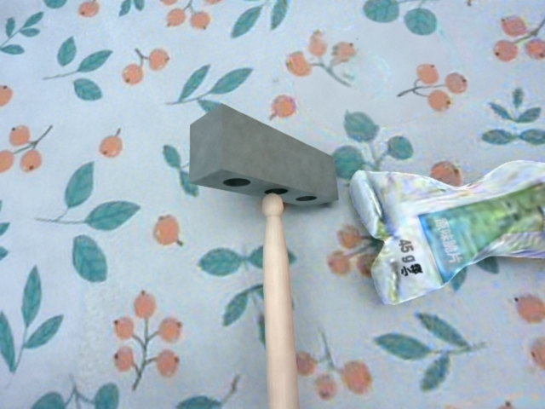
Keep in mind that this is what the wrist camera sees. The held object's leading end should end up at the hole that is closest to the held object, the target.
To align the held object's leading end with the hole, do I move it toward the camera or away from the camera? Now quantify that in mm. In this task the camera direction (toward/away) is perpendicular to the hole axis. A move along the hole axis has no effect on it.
Unclear from this view: somewhere between 0.0 mm and 11.0 mm away. I'd look again from closer, or from another side.

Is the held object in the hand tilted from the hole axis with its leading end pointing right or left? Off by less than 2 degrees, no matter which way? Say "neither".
neither

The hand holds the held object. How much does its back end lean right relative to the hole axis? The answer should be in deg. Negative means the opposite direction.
0

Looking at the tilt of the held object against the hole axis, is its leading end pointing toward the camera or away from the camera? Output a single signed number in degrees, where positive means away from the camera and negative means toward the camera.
5

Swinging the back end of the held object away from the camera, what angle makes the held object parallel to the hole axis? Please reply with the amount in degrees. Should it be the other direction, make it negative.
5

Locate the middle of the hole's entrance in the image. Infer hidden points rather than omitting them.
[276, 191]

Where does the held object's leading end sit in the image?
[271, 193]

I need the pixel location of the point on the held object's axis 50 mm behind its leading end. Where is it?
[276, 273]

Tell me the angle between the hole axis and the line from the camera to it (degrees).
75 degrees
